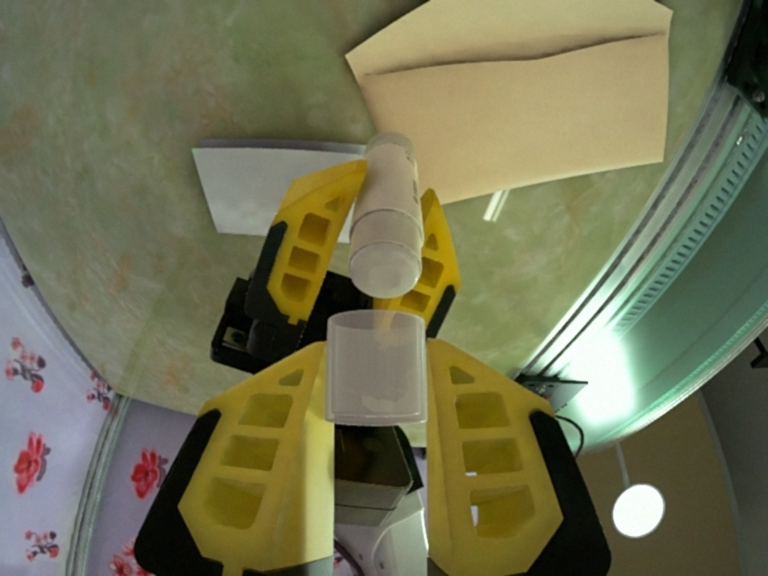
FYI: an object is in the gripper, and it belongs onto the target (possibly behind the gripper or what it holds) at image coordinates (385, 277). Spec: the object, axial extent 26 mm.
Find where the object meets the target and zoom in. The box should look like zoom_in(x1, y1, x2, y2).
zoom_in(240, 250, 540, 550)
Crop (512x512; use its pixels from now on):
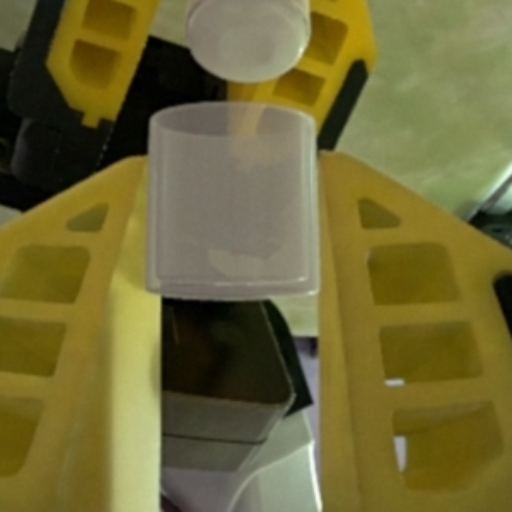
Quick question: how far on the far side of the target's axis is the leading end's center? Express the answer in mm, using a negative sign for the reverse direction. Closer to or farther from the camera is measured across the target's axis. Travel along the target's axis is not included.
0.2
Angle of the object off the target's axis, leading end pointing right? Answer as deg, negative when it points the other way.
-2
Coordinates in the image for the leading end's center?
x=232, y=121
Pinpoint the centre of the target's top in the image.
x=247, y=47
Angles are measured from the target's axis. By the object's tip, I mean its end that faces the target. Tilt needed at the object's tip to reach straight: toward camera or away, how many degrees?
Away, 26°
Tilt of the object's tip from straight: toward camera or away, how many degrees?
Toward, 26°
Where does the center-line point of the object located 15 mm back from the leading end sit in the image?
x=232, y=218
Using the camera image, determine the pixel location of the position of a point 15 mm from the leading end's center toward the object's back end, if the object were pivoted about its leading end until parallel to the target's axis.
x=229, y=205
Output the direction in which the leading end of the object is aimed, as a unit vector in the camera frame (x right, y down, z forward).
[0.00, -0.95, 0.31]
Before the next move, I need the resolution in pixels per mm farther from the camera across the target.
4.1
